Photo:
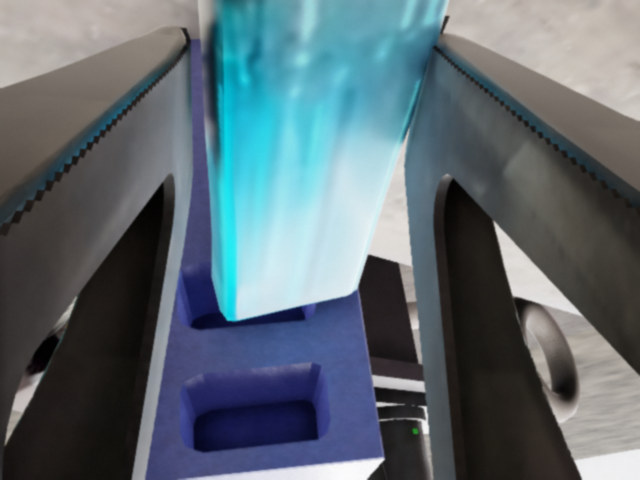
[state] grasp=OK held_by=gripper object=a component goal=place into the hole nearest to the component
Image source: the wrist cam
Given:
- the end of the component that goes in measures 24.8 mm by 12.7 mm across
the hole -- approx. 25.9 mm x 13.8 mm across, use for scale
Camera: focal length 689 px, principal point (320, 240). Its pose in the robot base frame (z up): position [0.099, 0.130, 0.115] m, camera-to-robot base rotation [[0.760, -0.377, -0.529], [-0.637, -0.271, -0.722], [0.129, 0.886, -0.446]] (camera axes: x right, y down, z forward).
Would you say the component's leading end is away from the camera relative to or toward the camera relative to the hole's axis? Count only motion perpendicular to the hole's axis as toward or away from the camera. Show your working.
Leading end at (285, 285), hole at (246, 291)
Gap along the axis ≈ 10.3 mm
Pushed straight in, it lands at (283, 307)
Its miss has a component of 15.9 px toward the camera
Scale that way ≈ 4.96 px/mm
Offset = 15.9 / 4.96 = 3.2 mm
Answer: Toward
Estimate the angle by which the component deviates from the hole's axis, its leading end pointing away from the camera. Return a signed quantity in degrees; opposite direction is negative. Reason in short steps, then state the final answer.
If it were straight, the component would be seen about 24° from end-on
It's seen about 30° from end-on
Its rear end leans 30 - 24 = 6° away from the camera, so its leading end points toward the camera
Answer: -6
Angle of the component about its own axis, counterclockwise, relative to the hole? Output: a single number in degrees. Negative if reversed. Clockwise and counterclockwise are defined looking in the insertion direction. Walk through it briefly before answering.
Across its leading end, its midline runs from (220, 300) to (347, 270)
Matched to the hole, that would run from (218, 289) to (350, 280)
So it's rolled about 10° counterclockwise
Answer: 10
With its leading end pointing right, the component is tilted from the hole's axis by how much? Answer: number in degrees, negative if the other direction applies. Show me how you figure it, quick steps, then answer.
Leading end at (285, 285)
50 mm back along its center line: (301, 66)
If it were straight, that would be at (298, 102)
The difference has a component of 2.9 px right
At about 9.0 px/mm, that's 2.9 / 9.0 = 0.3 mm
Its rear end leans asin(0.3 / 50) = 0° that way
Answer: 0
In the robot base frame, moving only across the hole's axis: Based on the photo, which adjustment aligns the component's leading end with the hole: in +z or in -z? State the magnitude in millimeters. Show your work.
Move right ≈ -6.9 mm, along [0.71, -0.69, 0.10]
Move away from the camera ≈ 3.2 mm, along [0.07, -0.07, -0.99]
z: -6.9 × 0.1 + 3.2 × -0.99 = -3.9 mm
Answer: 3.9 mm -z
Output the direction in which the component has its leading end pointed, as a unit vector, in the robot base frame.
[-0.71, -0.70, 0.11]
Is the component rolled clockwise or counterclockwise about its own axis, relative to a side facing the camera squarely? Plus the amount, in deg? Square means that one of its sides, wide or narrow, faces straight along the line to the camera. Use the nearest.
20° counterclockwise
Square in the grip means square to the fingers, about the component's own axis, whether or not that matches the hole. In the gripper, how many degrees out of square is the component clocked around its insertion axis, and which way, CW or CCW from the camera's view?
18° CCW
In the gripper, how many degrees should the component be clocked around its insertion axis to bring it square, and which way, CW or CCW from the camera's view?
18° CW
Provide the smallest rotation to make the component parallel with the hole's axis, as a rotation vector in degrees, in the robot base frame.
[4, -4, 1]
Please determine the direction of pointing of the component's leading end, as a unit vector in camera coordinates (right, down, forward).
[-0.08, 0.55, 0.83]
